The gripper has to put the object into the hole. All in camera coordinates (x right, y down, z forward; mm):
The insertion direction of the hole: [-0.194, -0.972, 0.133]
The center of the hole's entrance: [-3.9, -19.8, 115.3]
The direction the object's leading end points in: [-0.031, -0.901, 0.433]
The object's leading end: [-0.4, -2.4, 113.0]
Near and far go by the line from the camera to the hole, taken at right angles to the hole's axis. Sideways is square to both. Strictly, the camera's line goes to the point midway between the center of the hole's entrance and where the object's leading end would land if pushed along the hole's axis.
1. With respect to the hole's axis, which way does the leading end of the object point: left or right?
right
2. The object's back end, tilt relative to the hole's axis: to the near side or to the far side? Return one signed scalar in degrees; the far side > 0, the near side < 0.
-18
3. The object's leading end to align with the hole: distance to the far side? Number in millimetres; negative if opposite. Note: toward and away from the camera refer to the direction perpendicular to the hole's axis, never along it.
-0.1
